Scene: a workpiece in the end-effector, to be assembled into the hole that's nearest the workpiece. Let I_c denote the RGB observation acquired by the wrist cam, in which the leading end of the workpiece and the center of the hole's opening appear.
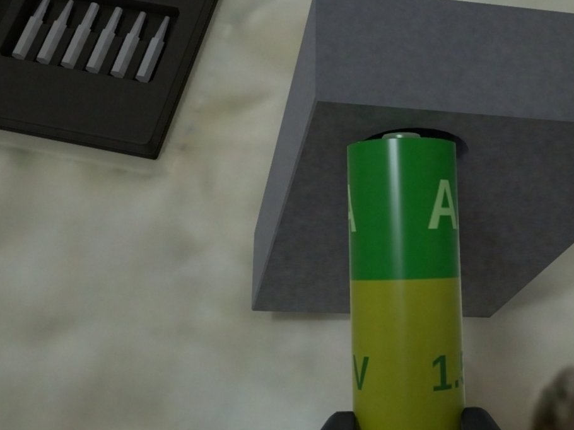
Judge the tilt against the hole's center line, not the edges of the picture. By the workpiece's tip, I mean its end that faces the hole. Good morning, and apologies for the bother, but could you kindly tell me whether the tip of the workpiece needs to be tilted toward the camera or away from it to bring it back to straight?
Away
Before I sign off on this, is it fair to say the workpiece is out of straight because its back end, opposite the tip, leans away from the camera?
Yes
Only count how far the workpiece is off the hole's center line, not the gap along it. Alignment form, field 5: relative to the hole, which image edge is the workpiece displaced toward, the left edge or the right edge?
Left edge
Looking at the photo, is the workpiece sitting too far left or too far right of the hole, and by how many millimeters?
Too far left, 1.1 mm
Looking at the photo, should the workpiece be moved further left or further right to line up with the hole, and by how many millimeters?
Further right, 1.1 mm
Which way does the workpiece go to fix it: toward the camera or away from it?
Away from the camera, 12.9 mm.
